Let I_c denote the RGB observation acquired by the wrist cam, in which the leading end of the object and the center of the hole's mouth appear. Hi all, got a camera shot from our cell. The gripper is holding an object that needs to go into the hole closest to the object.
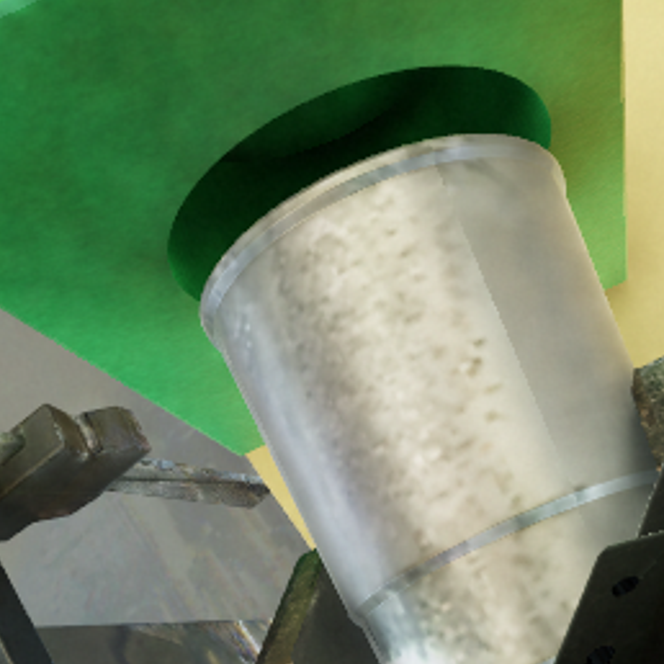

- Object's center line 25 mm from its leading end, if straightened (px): [442, 386]

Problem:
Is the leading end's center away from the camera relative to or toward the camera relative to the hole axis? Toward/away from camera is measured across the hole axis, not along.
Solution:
Away

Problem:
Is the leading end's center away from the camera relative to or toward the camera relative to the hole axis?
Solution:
Away

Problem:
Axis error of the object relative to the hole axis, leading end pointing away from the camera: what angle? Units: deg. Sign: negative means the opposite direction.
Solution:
-1

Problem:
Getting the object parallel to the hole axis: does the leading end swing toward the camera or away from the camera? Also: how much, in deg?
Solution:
1° away
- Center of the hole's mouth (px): [366, 207]
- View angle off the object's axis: 66°
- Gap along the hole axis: 7.2 mm
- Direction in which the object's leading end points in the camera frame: [-0.38, -0.85, 0.37]
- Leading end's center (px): [385, 256]
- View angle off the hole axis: 62°
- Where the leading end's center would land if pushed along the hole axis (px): [369, 220]
